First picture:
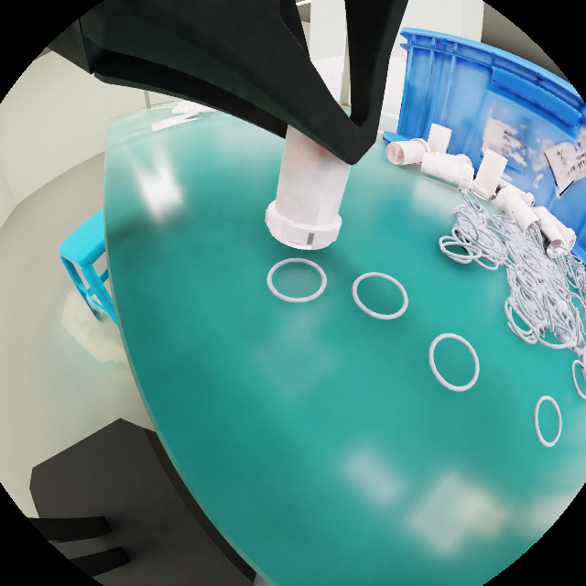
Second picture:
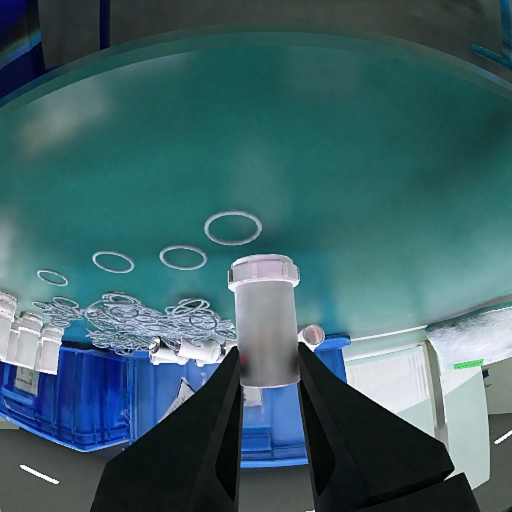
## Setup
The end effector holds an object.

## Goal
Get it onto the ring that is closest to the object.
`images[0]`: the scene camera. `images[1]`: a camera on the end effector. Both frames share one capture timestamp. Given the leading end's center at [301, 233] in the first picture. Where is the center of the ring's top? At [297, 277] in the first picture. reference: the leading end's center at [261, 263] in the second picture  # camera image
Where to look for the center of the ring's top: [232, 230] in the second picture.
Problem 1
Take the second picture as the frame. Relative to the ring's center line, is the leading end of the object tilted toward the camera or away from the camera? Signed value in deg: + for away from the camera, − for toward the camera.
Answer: -11

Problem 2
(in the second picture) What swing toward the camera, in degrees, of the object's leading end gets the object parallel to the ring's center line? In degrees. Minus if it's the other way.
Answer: -11

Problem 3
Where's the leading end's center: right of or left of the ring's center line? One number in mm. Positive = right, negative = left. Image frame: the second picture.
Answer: 11

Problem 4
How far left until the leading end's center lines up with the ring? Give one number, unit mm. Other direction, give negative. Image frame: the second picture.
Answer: 11

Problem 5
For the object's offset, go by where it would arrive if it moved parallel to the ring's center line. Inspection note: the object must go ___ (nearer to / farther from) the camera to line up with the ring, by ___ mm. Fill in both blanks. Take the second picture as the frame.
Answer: Nearer to, 11 mm

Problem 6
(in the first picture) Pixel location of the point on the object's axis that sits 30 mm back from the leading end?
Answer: [316, 164]

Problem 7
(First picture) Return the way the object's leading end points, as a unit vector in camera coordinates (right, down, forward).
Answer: [-0.17, 0.72, 0.68]

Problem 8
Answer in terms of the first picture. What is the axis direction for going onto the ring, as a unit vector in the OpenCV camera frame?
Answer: [-0.02, 0.64, 0.77]

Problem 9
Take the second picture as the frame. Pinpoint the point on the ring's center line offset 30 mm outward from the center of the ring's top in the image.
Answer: [234, 299]

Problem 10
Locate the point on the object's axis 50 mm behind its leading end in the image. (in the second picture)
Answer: [270, 381]

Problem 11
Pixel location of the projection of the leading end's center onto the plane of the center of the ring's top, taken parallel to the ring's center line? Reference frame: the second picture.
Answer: [260, 242]

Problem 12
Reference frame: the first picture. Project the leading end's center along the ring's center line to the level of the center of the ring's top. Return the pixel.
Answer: [300, 252]

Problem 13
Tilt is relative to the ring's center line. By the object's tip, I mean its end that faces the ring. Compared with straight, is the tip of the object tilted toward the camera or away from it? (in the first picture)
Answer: The tip is tilted 7° toward the camera.

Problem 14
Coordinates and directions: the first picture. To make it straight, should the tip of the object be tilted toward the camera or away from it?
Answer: The tip should be tilted 7° away from the camera.
